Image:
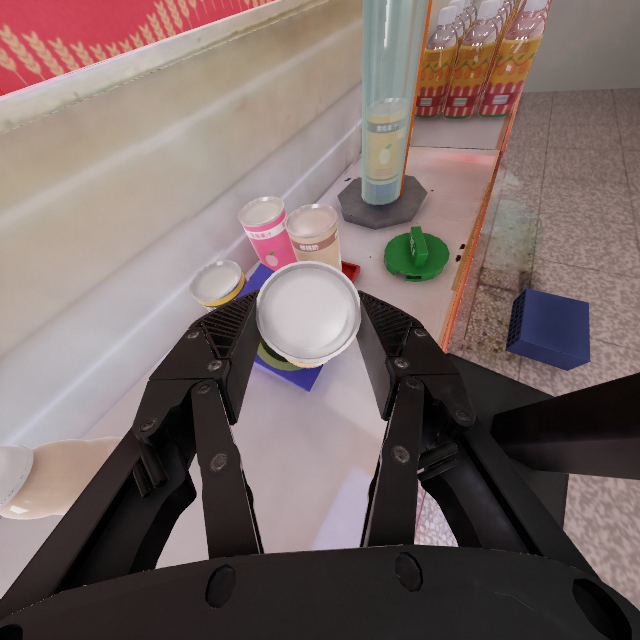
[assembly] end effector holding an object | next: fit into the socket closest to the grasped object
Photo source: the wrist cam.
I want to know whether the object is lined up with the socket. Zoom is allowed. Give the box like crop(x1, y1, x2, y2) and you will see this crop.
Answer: crop(240, 240, 390, 390)
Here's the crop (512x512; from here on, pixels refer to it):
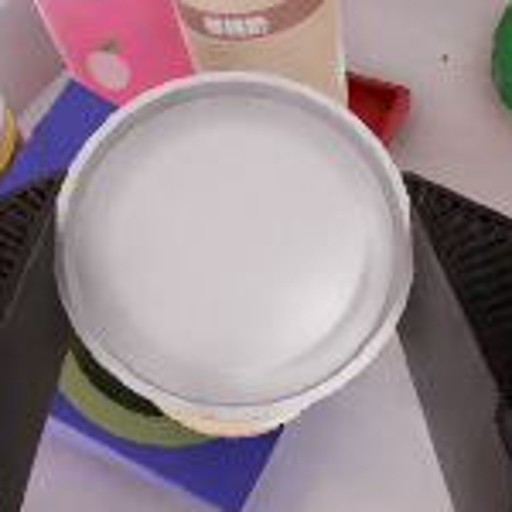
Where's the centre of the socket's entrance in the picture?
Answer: x=175, y=307
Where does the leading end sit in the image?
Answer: x=234, y=330
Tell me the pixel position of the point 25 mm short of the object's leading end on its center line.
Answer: x=234, y=313
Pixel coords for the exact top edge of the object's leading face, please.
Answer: x=234, y=229
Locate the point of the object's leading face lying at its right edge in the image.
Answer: x=338, y=329
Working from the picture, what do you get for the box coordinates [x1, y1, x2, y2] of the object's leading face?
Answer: [128, 230, 338, 437]
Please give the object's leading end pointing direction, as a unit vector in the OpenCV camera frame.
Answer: [-0.05, 0.25, 0.97]
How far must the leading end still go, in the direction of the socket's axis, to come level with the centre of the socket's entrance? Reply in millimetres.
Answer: Unclear from nearly end-on: roughly 0 to 18 mm. A look from the side would settle it.
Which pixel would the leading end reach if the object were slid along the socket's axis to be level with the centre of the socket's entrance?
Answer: x=230, y=332
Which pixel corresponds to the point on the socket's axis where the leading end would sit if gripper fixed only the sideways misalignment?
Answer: x=177, y=304
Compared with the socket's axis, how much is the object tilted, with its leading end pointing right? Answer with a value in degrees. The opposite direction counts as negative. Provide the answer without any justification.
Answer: 9
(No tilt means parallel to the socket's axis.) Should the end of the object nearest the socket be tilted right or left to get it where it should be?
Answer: left
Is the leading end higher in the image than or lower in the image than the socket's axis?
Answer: Lower
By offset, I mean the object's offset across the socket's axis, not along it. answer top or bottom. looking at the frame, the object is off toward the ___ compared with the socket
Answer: bottom
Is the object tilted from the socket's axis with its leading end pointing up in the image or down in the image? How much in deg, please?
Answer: 4° down
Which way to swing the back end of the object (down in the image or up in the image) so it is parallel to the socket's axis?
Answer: Down
